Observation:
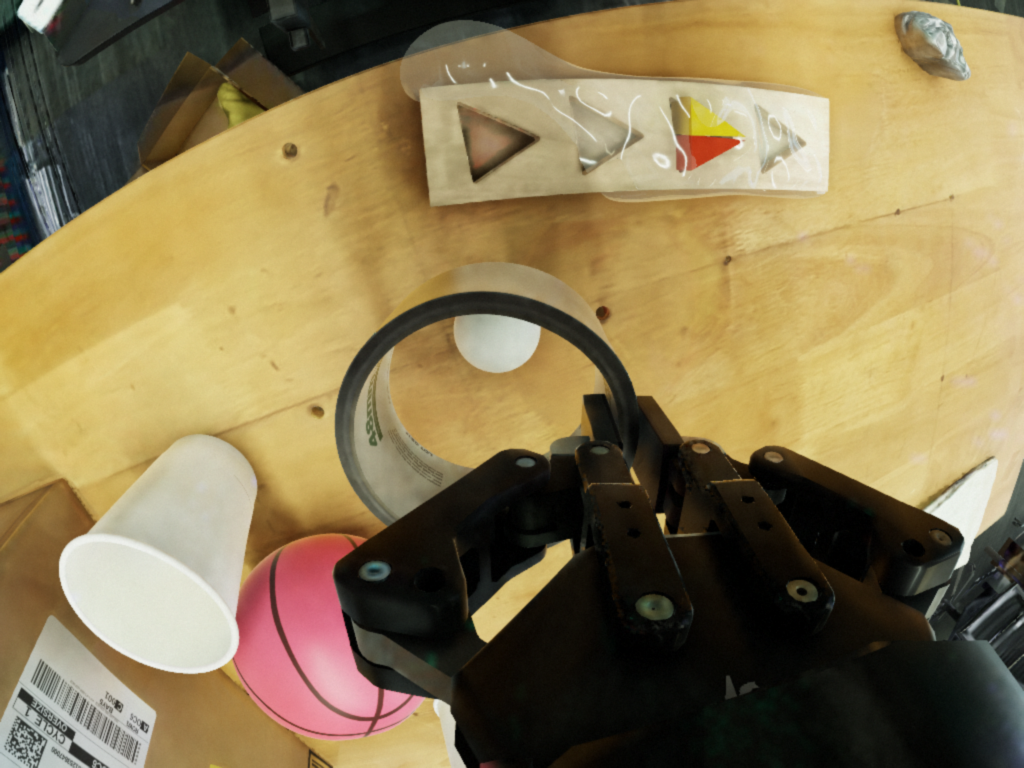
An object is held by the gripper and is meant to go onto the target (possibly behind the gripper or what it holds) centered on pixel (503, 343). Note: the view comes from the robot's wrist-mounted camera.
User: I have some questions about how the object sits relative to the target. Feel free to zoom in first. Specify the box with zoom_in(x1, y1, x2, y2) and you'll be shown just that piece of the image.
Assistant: zoom_in(300, 200, 680, 580)
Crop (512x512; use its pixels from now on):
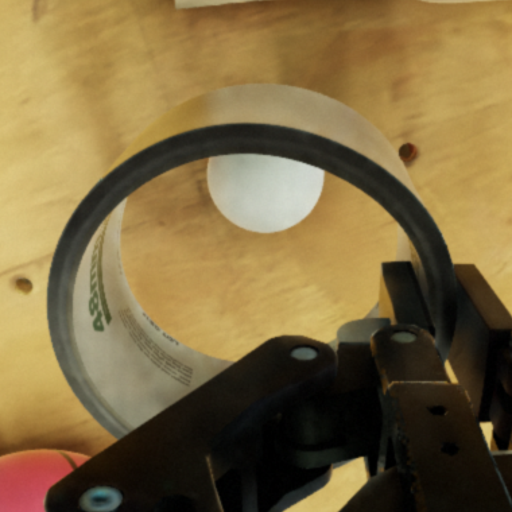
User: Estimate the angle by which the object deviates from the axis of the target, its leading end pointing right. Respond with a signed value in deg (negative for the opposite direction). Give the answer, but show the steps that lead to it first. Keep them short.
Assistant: Leading end at [255, 242]
30 mm back along its center line: [248, 288]
If it were straight, that would be at [270, 292]
The difference has a component of 19.7 px left
At about 4.16 px/mm, that's 19.7 / 4.16 = 4.7 mm
Its tail end leans asin(4.7 / 30) = 9° that way, so its leading end points right
Final answer: +9
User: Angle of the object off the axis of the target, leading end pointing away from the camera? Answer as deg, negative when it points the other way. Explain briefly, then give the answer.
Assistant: Leading end at [255, 242]
30 mm back along its center line: [248, 288]
If it were straight, that would be at [270, 292]
The difference has a component of 10.4 px toward the camera
At about 3.65 px/mm, that's 10.4 / 3.65 = 2.8 mm
Its tail end leans asin(2.8 / 30) = 5° that way, so its leading end points away from the camera
Final answer: +5
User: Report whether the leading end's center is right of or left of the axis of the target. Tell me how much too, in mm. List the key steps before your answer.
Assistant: Leading end at [255, 242], target at [273, 193]
Gap along the axis ≈ 29.4 mm
Pushed straight on, it lands at [243, 204]
Its miss has a component of 31.9 px left
Scale that way ≈ 3.17 px/mm
Offset = 31.9 / 3.17 = 10.1 mm
Final answer: left, 10.1 mm
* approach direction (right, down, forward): [-0.16, -0.41, 0.90]
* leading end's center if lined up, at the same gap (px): [289, 230]
